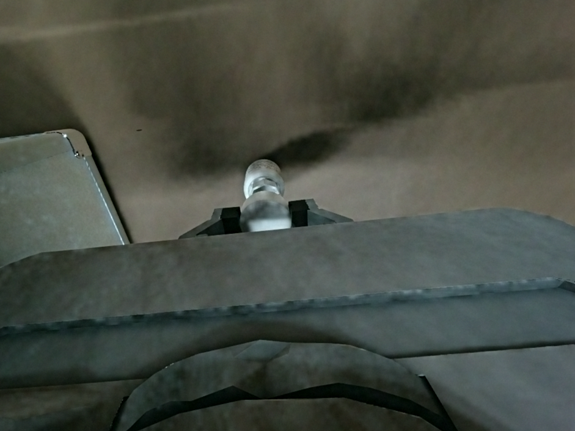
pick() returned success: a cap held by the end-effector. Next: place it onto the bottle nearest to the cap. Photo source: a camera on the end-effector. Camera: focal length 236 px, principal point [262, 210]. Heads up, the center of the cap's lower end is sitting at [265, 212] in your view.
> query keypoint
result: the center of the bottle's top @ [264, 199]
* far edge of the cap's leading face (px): [266, 233]
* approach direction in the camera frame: [-0.01, -0.45, 0.89]
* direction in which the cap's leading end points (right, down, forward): [0.00, -0.44, 0.90]
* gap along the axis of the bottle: 30 mm
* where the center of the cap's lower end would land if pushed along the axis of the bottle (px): [264, 194]
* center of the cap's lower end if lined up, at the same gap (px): [265, 218]

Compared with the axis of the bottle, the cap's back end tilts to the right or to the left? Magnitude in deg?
left, 1°

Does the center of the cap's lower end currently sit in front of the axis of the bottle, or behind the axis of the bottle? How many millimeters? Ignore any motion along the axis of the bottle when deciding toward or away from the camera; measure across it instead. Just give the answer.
in front, 4 mm
